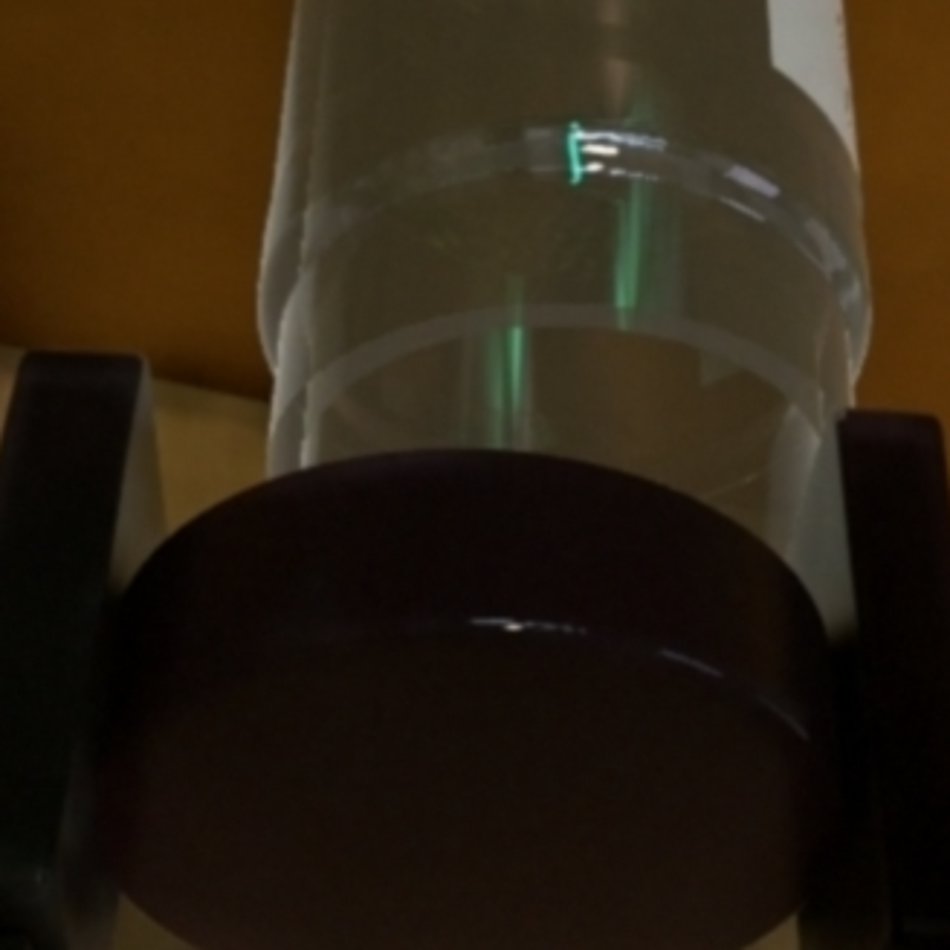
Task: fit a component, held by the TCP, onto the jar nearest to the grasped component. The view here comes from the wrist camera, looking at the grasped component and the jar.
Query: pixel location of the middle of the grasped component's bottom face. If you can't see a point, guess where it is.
[476, 681]
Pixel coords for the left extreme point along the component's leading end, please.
[115, 675]
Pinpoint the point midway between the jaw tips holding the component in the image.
[487, 458]
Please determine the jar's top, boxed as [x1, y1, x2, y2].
[265, 304, 854, 633]
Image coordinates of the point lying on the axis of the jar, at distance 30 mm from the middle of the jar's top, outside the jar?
[562, 928]
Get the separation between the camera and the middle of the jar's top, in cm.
12.3 cm
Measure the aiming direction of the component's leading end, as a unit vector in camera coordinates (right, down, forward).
[-0.03, -0.78, 0.62]
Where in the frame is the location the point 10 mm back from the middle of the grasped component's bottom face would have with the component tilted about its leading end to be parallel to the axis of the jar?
[471, 830]
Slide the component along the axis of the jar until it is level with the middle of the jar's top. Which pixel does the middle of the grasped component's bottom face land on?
[482, 503]
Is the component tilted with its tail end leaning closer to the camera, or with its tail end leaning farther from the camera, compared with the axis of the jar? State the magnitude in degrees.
closer, 7°
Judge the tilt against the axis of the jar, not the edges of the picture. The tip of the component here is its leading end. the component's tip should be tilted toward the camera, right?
yes
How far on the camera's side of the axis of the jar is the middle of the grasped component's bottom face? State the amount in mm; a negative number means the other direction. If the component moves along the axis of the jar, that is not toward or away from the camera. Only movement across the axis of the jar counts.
-1.7
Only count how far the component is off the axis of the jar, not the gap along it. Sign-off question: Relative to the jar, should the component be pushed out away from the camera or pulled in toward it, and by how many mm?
In toward the camera, 1.7 mm
